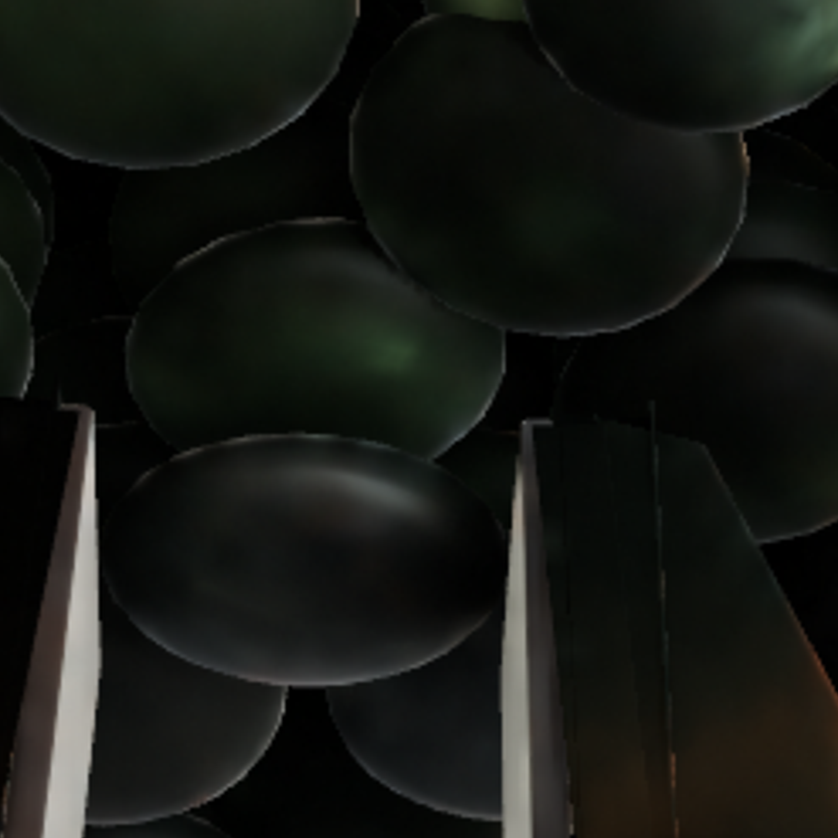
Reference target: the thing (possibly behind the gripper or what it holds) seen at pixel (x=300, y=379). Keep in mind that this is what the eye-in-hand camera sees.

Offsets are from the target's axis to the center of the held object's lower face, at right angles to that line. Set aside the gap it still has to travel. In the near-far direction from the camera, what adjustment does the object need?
Move it nearer the camera.
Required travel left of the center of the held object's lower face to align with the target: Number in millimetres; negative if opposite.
0.6
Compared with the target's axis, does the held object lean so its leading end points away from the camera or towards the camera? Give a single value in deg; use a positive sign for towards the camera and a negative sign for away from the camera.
17.2
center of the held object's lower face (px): (306,529)
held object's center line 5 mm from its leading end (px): (302,613)
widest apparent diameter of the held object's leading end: 404 px
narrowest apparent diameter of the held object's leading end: 205 px
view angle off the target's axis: 39.7°
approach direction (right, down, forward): [-0.06, -0.64, 0.76]
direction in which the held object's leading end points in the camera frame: [-0.02, -0.84, 0.54]
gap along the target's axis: 9.8 mm
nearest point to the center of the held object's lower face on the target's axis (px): (296,500)
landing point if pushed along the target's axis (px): (310,408)
